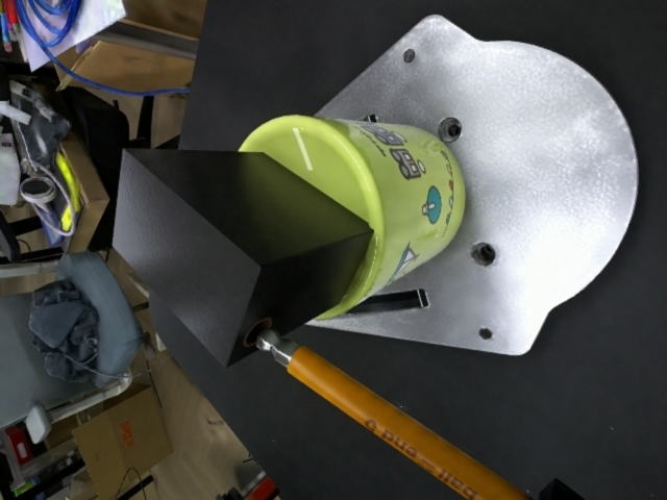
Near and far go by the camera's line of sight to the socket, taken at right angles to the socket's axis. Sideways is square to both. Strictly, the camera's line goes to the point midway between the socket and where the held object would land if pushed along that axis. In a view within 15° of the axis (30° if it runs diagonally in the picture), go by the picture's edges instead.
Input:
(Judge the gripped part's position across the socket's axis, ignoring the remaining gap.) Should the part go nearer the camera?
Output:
No
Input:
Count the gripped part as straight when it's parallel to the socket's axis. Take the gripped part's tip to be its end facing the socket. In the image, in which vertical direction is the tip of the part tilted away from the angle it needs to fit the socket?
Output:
Down
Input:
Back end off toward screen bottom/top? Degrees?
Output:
Toward screen top, 9°
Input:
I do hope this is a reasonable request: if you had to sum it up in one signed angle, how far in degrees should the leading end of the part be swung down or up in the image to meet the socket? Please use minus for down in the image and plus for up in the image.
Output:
+9°
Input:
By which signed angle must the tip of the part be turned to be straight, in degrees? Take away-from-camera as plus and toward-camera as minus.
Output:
+2°
